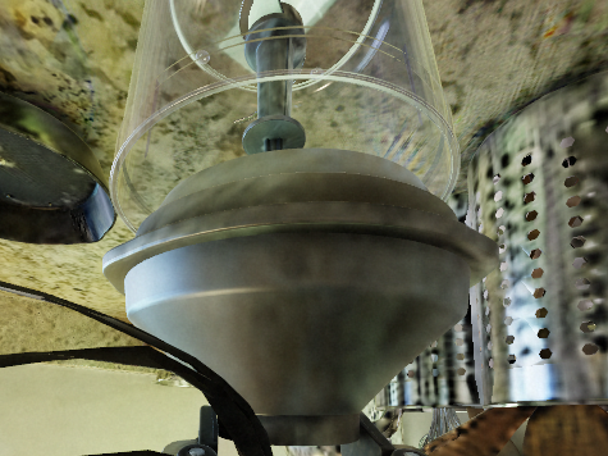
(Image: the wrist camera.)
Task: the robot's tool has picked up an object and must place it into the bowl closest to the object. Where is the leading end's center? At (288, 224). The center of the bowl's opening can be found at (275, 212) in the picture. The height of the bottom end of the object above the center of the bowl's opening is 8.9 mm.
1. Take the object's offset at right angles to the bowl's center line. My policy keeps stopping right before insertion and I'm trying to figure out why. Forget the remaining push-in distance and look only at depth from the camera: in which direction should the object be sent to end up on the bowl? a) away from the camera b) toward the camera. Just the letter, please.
a
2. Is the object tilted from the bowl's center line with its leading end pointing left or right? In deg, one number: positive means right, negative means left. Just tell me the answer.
+0.4
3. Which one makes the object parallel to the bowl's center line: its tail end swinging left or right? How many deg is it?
Right, 0.4°
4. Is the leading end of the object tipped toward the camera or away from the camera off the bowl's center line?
Toward
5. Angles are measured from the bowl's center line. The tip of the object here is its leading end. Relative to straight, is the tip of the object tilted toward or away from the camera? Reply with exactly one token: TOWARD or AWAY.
TOWARD
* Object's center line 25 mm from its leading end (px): (288, 285)
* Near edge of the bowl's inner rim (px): (271, 77)
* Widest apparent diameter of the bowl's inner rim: 333 px
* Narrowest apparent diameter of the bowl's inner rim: 192 px
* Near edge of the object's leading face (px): (291, 145)
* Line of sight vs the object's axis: 67.3°
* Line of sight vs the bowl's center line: 60.3°
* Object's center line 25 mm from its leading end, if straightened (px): (288, 283)
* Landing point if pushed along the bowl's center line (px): (288, 204)
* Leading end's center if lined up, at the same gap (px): (275, 232)
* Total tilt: 5.4°
